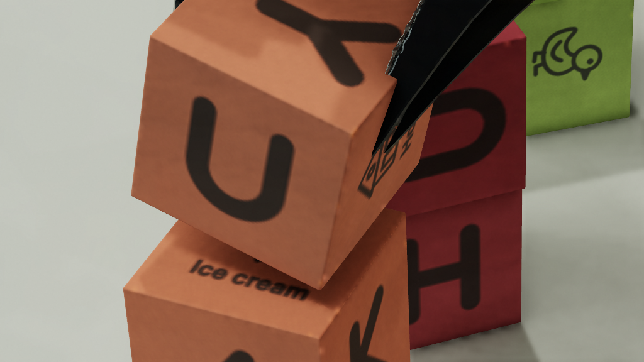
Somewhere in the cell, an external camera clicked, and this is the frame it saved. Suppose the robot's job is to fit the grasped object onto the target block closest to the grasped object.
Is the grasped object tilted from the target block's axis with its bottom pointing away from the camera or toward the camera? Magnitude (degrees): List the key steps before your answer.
If it were straight, the grasped object would be seen about 54° from end-on
It's seen about 45° from end-on
Its tail end leans 54 - 45 = 9° toward the camera, so its bottom points away from the camera
Answer: 9 degrees away
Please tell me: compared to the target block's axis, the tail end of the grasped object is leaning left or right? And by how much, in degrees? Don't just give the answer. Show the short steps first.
Bottom at (277, 179)
30 mm back along its center line: (294, 85)
If it were straight, that would be at (269, 70)
The difference has a component of 23.6 px right
At about 4.51 px/mm, that's 23.6 / 4.51 = 5.2 mm
Its tail end leans asin(5.2 / 30) = 10° that way, so its bottom points left
Answer: 10 degrees right
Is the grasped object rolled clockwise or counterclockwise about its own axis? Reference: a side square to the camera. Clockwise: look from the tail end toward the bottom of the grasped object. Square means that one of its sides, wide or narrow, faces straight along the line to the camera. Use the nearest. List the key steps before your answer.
Across its bottom, its midline runs from (185, 134) to (371, 225)
Square to the camera, that would run from (171, 160) to (382, 198)
So it's rolled about 22° clockwise
Answer: clockwise
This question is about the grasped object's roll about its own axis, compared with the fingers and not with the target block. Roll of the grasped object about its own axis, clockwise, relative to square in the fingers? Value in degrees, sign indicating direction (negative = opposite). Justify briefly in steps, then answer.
Across its bottom, its midline runs from (185, 134) to (371, 225)
Square in the fingers, that would run from (185, 134) to (371, 225)
So it's rolled about 0°
Answer: 0
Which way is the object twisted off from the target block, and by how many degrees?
Clockwise, 4°
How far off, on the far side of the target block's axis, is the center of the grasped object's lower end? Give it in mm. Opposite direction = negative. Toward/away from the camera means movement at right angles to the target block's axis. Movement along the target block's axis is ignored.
+8.3
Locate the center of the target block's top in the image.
(266, 249)
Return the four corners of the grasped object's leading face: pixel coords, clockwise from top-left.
(238, 76), (419, 163), (320, 292), (129, 196)
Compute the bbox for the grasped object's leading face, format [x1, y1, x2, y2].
[129, 76, 419, 292]
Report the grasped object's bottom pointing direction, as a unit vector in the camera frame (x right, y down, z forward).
[-0.14, 0.69, 0.71]
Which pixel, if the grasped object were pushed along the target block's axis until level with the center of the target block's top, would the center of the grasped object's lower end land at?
(280, 226)
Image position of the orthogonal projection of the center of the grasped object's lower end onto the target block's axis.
(263, 202)
